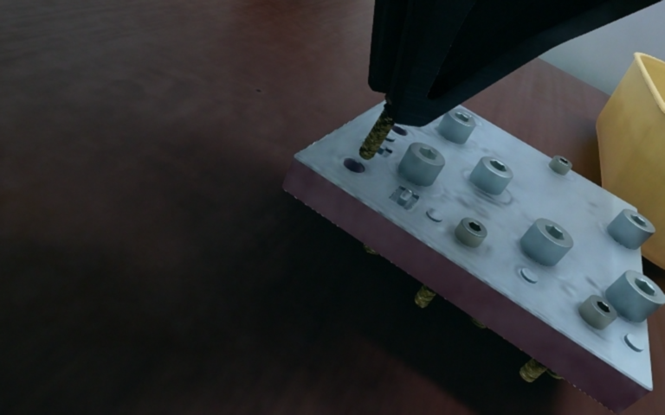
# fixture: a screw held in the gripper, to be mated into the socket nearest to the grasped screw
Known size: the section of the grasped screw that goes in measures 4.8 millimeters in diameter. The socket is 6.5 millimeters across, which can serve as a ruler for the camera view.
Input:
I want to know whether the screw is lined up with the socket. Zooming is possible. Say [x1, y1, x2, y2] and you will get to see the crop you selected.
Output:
[310, 100, 410, 200]
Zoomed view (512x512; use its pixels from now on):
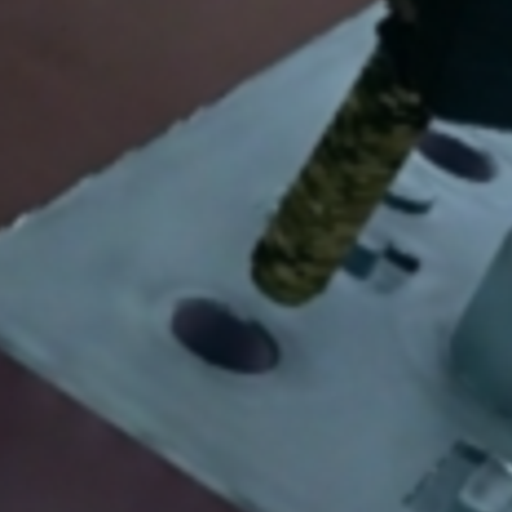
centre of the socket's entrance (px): (223, 335)
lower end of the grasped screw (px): (277, 287)
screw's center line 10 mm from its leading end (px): (357, 158)
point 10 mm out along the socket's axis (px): (291, 196)
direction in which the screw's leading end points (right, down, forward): [-0.41, 0.66, 0.63]
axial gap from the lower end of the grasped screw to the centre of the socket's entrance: 3.3 mm
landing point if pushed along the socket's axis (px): (255, 330)
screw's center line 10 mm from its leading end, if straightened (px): (347, 146)

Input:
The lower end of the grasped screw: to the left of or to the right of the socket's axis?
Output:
right

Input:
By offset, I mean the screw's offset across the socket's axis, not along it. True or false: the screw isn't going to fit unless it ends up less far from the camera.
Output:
True

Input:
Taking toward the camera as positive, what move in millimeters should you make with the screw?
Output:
2.3 mm

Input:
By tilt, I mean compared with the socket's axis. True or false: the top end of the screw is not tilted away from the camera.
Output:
True

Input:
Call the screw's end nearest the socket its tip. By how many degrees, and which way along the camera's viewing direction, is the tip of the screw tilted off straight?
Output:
4.4° away from the camera

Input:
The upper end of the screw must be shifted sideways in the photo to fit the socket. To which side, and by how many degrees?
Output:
Left, 4.6°

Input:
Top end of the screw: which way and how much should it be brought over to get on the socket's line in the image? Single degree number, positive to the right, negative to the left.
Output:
-4.6°
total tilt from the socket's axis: 6.3 degrees
